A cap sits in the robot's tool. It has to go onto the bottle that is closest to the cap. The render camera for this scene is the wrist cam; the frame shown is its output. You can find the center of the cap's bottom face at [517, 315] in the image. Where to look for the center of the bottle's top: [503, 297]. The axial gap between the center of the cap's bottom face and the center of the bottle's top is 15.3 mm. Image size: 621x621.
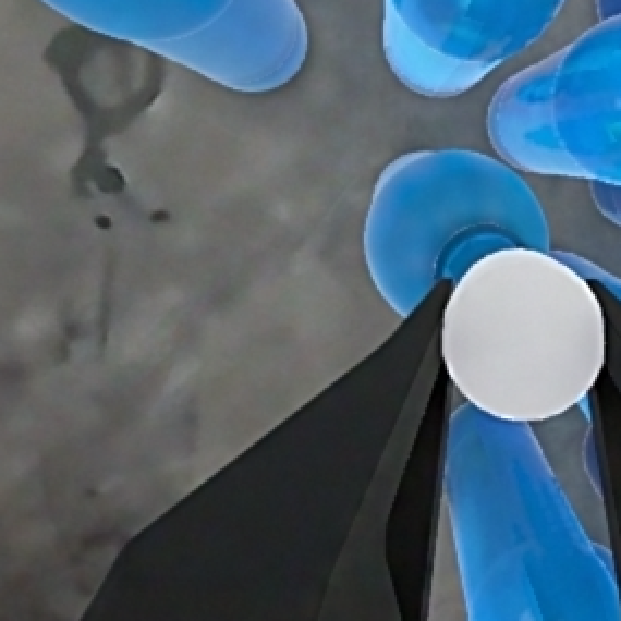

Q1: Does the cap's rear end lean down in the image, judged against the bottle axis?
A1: no
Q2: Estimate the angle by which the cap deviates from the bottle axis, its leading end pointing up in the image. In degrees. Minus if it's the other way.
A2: -8
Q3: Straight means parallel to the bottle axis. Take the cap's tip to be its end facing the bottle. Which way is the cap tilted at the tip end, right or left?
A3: Right
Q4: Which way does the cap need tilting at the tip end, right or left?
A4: Left
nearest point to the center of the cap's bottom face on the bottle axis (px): [519, 316]
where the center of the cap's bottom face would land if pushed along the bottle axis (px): [502, 296]
